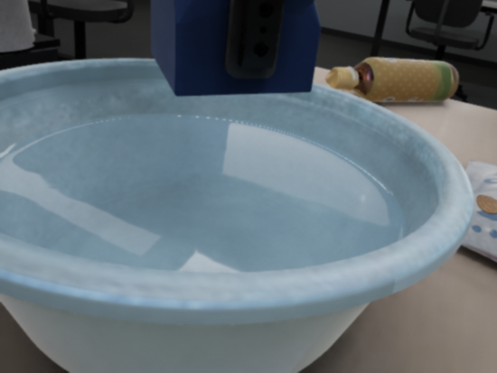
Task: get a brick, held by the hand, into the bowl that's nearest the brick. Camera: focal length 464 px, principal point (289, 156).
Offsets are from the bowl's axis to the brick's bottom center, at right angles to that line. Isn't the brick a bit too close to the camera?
No
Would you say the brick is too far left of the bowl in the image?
No
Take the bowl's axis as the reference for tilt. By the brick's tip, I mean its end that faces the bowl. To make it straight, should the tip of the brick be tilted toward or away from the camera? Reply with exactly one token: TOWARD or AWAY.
TOWARD
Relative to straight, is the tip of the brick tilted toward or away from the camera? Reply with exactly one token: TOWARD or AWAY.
AWAY
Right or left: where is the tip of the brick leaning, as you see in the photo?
right
